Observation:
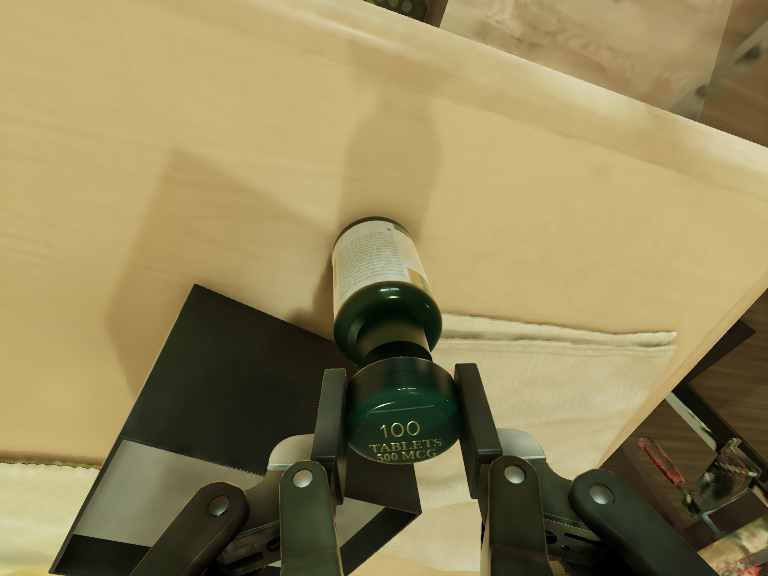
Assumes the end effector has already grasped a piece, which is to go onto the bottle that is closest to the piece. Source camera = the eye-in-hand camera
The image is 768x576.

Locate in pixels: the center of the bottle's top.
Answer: x=396, y=369
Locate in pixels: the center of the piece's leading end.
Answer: x=400, y=394
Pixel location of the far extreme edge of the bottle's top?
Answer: x=401, y=394
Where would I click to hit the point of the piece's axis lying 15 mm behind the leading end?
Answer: x=404, y=431
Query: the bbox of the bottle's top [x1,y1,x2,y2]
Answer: [358, 340, 432, 395]
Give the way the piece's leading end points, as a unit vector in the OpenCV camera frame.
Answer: [-0.04, -0.58, 0.81]
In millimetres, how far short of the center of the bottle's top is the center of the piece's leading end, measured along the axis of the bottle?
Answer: 21.5 mm
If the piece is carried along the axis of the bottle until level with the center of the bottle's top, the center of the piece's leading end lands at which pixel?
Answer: x=392, y=353
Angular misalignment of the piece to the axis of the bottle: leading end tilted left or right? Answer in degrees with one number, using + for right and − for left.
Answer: 4
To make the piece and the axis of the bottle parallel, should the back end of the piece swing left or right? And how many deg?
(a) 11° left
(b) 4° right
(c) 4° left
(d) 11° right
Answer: b
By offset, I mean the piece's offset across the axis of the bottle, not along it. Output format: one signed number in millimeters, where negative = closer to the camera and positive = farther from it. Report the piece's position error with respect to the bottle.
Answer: -9.2
